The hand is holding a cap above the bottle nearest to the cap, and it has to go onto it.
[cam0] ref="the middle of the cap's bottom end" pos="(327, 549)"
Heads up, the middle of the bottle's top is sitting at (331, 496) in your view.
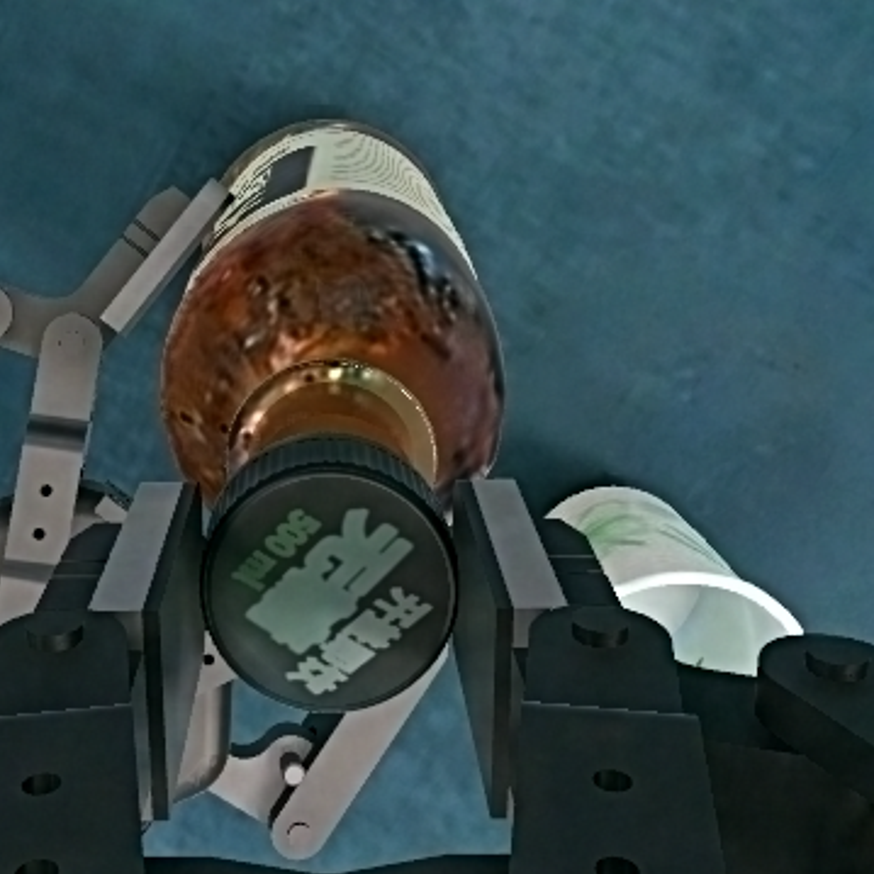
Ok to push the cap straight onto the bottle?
Not yet. Tilt the cap's tail end 7 degrees away from the viewer, pivoting on its leading end. Move the cap 2.5 mm away from the viewer. Then slide it straight on.
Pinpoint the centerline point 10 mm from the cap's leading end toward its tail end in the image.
(326, 574)
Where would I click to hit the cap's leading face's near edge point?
(335, 431)
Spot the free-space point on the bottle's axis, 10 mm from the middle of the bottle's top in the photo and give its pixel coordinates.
(329, 523)
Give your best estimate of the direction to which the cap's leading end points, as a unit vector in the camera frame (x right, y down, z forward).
[0.00, -0.16, 0.99]
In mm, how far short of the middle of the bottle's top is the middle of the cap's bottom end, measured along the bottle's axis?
24.8 mm
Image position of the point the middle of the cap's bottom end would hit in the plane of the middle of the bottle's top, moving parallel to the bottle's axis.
(332, 480)
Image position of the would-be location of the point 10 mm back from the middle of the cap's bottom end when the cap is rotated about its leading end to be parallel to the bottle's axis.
(324, 583)
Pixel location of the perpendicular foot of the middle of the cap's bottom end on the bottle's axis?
(326, 568)
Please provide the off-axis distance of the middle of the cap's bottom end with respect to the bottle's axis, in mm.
2.5 mm
